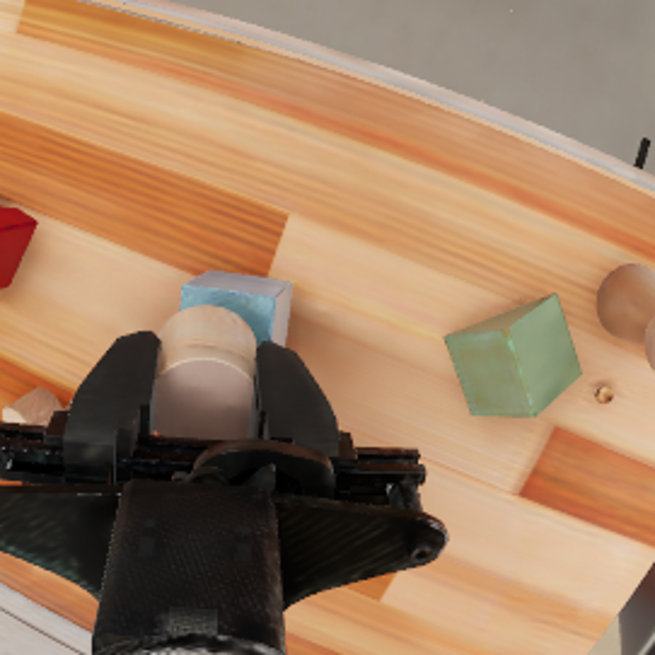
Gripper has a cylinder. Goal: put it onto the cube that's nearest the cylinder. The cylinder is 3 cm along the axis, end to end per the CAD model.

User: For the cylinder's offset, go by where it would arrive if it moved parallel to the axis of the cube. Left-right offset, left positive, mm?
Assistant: 2 mm
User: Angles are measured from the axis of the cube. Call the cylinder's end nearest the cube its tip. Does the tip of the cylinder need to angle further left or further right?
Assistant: Further right
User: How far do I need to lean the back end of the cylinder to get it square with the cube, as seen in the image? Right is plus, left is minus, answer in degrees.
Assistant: -16°
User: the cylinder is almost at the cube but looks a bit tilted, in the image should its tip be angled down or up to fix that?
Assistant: its tip should be angled down.
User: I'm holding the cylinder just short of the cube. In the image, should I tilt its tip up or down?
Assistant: Down
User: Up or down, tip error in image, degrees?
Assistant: Up 12°
